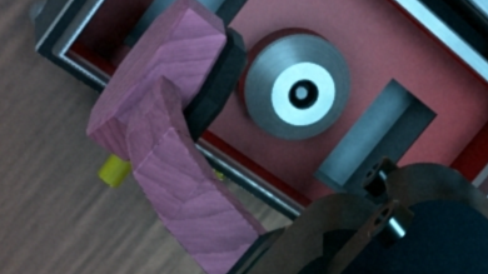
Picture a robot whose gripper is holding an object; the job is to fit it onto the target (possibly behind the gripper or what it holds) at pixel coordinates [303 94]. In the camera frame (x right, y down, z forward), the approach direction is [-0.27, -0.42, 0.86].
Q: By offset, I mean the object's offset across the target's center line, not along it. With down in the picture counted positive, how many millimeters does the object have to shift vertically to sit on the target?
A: -7 mm
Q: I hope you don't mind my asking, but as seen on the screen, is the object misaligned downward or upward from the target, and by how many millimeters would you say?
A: Downward, 7 mm
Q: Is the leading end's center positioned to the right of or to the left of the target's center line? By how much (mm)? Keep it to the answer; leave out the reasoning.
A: left, 15 mm
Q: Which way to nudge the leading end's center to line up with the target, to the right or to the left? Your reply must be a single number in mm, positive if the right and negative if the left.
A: +15
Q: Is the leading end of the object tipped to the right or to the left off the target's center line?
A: right
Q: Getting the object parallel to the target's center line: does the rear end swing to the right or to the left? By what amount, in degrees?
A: right, 8 deg
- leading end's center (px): (280, 147)
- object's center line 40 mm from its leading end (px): (295, 199)
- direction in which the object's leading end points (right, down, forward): [-0.14, -0.42, 0.90]
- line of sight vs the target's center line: 24 deg
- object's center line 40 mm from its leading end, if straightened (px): (315, 199)
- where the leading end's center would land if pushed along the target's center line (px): (260, 118)
